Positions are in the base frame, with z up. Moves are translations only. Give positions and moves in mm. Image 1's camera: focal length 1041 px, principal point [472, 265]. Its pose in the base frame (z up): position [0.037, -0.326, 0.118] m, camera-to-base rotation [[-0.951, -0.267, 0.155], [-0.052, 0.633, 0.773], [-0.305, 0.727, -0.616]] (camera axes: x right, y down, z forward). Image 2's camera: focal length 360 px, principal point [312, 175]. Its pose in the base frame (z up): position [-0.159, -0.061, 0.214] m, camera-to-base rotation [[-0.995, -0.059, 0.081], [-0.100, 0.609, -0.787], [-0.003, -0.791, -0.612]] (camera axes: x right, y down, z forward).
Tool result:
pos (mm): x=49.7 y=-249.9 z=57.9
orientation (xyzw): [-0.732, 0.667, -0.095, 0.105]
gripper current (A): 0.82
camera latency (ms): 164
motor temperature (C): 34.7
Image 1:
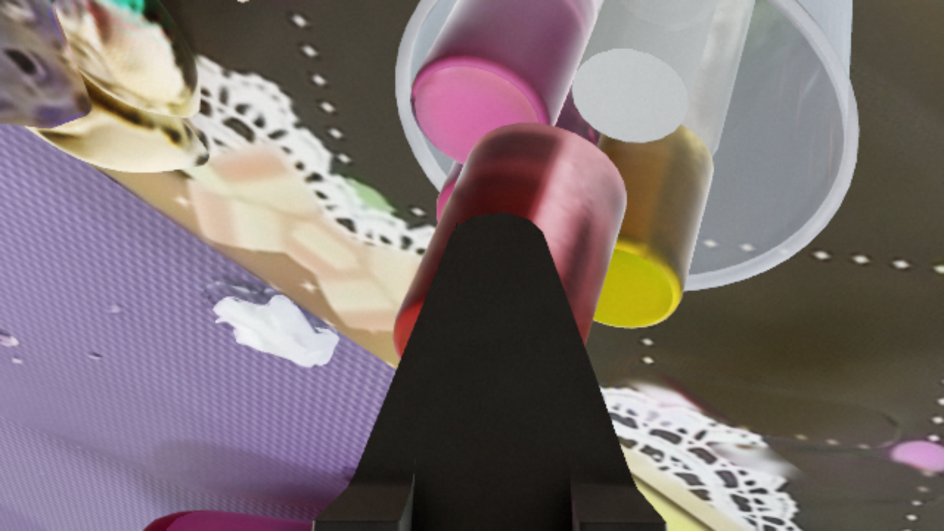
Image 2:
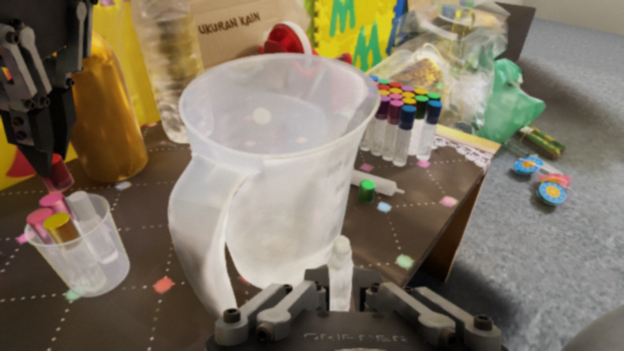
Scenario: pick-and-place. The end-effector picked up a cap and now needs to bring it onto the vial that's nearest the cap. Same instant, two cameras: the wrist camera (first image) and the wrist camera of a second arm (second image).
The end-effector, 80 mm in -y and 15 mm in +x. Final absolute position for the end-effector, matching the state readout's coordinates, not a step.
x=64.7 y=-329.9 z=57.9
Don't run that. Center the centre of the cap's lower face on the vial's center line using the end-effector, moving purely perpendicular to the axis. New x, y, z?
x=44.3 y=-252.8 z=57.9
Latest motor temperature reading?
34.7 C
